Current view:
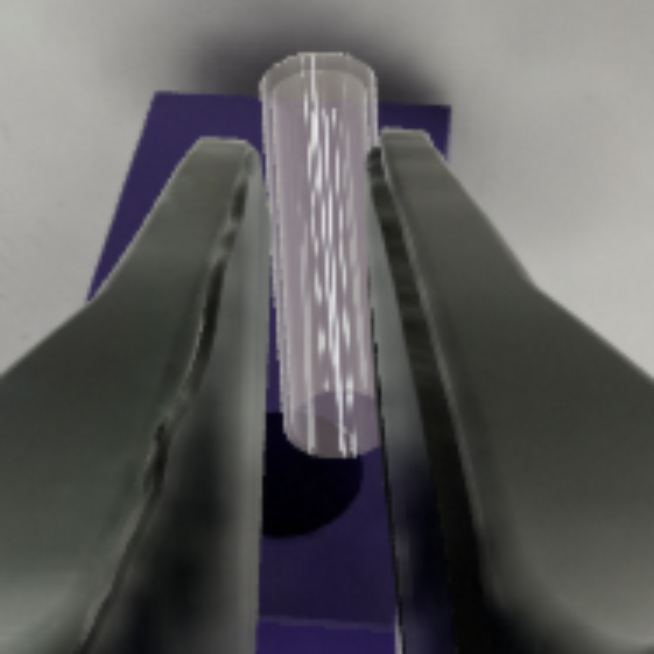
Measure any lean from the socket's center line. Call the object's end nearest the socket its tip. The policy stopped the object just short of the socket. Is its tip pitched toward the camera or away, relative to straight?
Its tip is pitched toward the camera.
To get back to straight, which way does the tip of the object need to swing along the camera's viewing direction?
Away from the camera
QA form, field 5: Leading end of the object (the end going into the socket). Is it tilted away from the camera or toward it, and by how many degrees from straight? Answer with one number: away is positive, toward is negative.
-8.3°
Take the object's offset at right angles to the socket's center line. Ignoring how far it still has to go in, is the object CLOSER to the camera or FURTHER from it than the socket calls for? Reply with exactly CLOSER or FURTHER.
FURTHER
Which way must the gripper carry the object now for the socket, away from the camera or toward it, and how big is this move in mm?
Toward the camera, 0.6 mm.
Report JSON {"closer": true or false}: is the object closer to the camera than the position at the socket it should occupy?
{"closer": false}
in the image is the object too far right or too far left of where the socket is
too far right
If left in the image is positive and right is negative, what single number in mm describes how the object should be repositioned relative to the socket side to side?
+5.2 mm
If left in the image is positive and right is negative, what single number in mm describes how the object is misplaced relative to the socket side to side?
-5.2 mm
